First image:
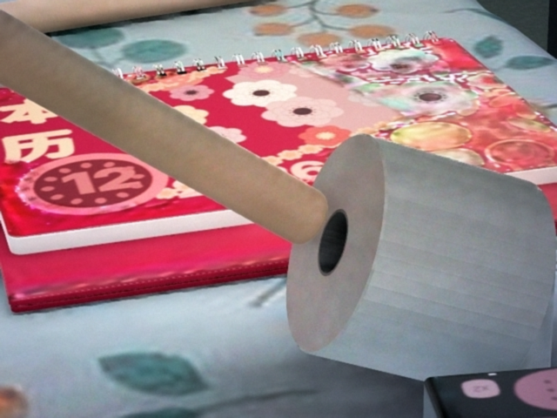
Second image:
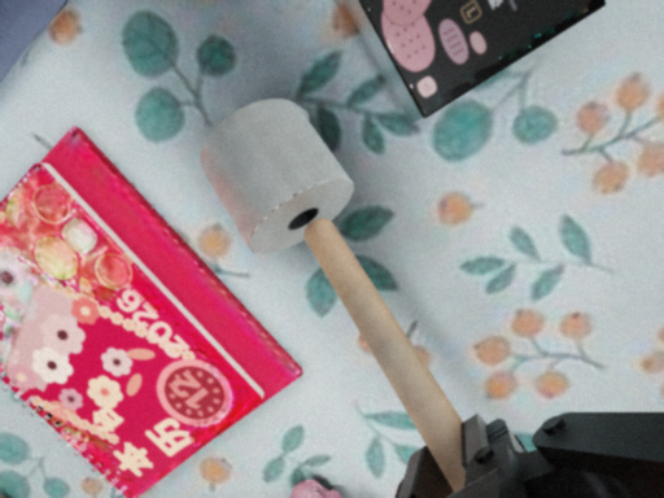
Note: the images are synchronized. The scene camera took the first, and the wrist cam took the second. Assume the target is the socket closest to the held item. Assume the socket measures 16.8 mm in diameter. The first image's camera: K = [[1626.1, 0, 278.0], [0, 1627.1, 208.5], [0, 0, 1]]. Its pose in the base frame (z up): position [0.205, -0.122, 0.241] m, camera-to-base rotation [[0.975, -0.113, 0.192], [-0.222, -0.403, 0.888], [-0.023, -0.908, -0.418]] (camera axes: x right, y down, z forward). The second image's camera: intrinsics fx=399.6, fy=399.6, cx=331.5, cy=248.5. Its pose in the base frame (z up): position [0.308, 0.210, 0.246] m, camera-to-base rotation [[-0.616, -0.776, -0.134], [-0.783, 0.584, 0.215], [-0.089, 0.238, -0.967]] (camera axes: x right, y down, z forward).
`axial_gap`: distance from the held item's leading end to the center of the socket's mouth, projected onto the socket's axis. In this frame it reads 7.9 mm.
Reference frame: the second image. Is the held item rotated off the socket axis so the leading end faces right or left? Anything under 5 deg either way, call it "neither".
neither
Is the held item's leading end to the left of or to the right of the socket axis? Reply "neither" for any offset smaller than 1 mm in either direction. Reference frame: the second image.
Right
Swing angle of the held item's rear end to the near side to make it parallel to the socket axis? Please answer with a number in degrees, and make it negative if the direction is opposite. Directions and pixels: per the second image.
-14
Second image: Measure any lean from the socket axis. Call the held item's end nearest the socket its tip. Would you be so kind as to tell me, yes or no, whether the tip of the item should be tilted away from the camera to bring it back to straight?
No
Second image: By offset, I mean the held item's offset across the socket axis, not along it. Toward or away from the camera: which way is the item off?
Toward the camera
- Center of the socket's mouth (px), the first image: (332, 242)
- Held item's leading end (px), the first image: (317, 223)
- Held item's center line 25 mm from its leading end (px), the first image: (241, 181)
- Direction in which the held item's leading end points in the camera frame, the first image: [0.79, 0.44, 0.43]
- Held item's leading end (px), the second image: (314, 224)
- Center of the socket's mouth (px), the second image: (303, 219)
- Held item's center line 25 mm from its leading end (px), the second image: (339, 264)
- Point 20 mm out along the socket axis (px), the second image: (324, 251)
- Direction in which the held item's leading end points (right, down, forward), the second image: [-0.47, -0.74, 0.48]
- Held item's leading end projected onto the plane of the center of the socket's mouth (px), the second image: (306, 211)
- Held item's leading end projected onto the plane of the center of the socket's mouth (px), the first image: (344, 231)
